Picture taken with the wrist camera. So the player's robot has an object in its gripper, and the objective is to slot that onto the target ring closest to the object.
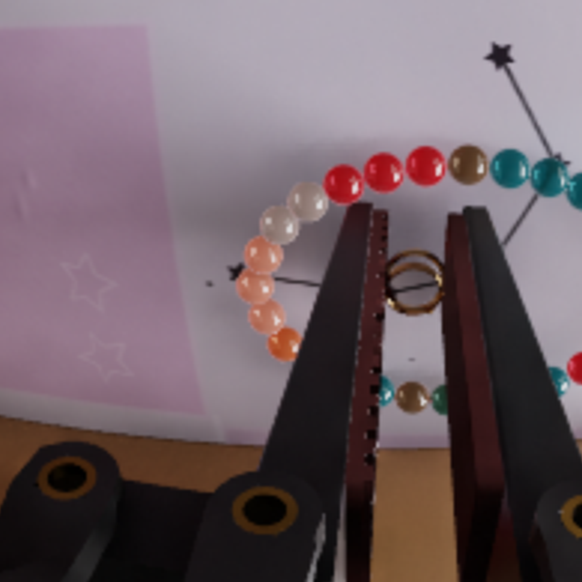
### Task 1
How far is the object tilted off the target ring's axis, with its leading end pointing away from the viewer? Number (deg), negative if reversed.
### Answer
+22
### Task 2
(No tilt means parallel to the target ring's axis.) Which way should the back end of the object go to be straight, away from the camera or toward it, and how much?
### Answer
Away from the camera, 22 degrees.
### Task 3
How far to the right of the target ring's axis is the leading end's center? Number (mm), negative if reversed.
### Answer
-0.3
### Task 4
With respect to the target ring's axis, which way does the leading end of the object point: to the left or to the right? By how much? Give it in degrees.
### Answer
1° left
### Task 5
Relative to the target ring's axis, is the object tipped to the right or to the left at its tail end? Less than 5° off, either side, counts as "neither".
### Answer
neither
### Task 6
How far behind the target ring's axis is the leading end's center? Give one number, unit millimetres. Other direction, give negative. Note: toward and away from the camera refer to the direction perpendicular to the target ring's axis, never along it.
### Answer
-6.5
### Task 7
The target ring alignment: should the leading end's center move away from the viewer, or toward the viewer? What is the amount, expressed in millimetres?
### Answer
6.5 mm away
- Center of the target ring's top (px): (414, 293)
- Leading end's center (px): (412, 280)
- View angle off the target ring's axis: 34°
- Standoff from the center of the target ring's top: 4.9 mm
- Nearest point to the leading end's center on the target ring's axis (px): (414, 307)
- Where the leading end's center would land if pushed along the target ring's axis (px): (412, 267)
